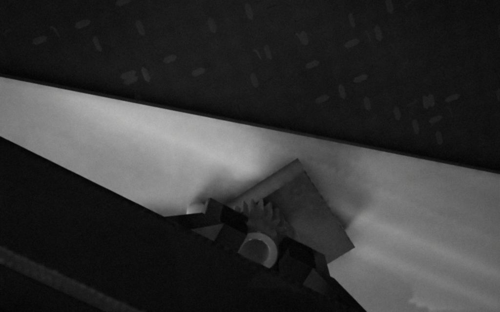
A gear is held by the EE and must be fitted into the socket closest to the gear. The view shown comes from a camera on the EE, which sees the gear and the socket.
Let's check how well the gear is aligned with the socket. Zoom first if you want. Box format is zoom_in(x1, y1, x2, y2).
zoom_in(170, 132, 350, 312)
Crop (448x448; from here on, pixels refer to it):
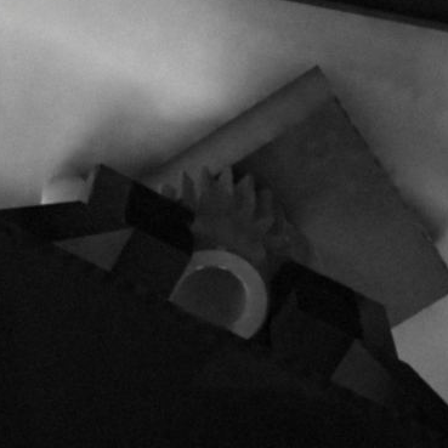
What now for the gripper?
Swing the gear's back end 5 deg to the right and 2 deg further from the camera, pivoting on its leading end. Shift the gear 3.2 mm to the right and 10.6 mm further from the camera. Then slide it straight in.
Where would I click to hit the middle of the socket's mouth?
[245, 286]
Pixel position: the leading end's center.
[211, 237]
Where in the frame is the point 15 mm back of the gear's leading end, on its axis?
[211, 282]
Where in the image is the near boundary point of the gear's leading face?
[195, 166]
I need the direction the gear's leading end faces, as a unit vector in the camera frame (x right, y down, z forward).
[0.01, -0.28, 0.96]
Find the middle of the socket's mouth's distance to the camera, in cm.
19.6 cm
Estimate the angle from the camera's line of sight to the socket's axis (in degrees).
28 deg
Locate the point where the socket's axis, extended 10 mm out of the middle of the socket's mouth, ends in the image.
[253, 317]
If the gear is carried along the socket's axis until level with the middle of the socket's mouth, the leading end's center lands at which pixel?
[210, 229]
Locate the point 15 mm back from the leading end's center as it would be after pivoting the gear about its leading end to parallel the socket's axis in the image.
[222, 283]
